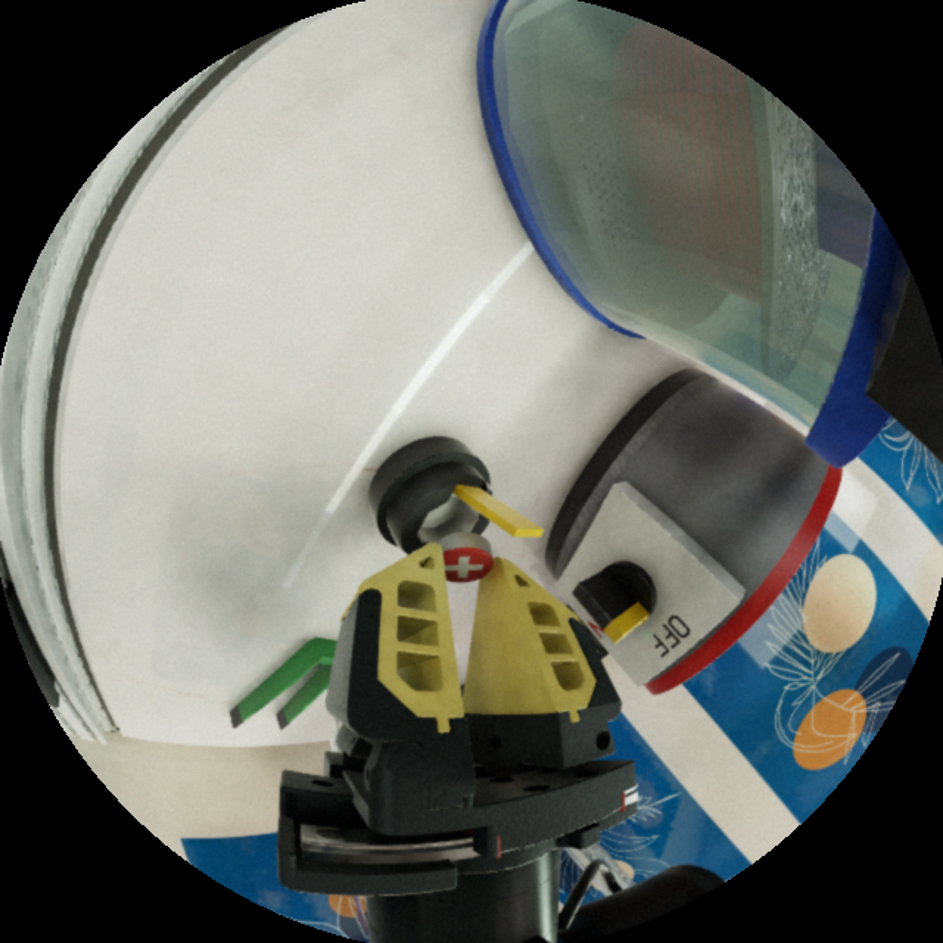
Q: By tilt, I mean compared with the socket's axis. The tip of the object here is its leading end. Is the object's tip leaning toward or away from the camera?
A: It's leaning away from the camera.

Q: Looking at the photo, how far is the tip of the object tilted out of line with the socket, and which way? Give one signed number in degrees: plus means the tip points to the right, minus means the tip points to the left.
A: 23°

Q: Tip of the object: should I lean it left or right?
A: Left.
